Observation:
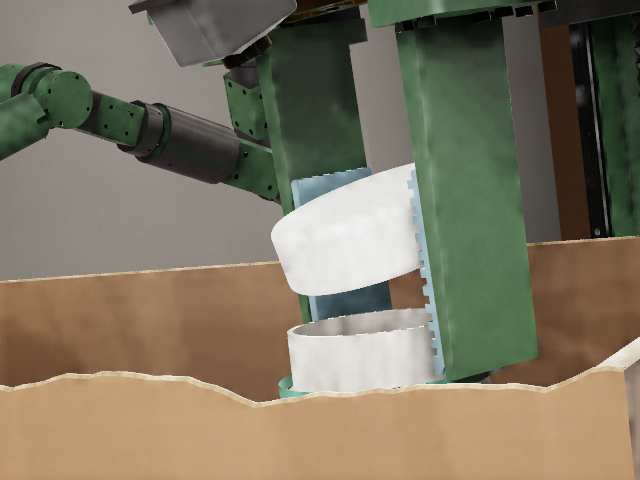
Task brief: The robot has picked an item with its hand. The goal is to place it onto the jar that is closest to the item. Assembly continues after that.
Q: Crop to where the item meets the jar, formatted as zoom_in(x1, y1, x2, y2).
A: zoom_in(190, 80, 570, 460)
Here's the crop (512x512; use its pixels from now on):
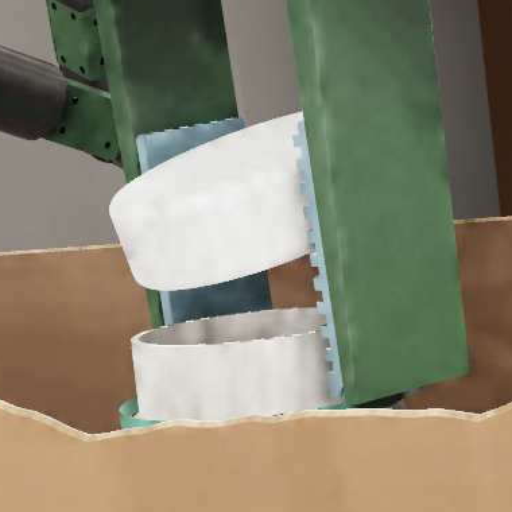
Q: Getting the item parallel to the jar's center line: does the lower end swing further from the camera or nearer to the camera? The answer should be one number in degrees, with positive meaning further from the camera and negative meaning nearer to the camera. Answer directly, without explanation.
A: -9
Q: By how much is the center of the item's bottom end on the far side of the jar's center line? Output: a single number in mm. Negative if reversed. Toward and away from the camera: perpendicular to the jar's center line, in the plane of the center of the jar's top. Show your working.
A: Lower end at (269, 235), jar at (251, 325)
Gap along the axis ≈ 15.2 mm
Pushed straight on, it lands at (279, 319)
Its miss has a component of 2.8 px further from the camera
Scale that way ≈ 0.67 px/mm
Offset = 2.8 / 0.67 = 4.2 mm
Answer: 4.2
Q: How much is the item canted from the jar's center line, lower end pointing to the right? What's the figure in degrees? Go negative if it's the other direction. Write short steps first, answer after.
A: Lower end at (269, 235)
10 mm back along its center line: (250, 183)
If it were straight, that would be at (263, 179)
The difference has a component of 12.9 px to the left
At about 5.64 px/mm, that's 12.9 / 5.64 = 2.3 mm
Its tail end leans asin(2.3 / 10) = 13° that way, so its lower end points to the right
Answer: 13
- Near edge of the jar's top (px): (252, 341)
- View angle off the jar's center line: 83°
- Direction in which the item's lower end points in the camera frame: [0.34, 0.92, 0.20]
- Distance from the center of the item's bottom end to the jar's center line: 6.6 mm
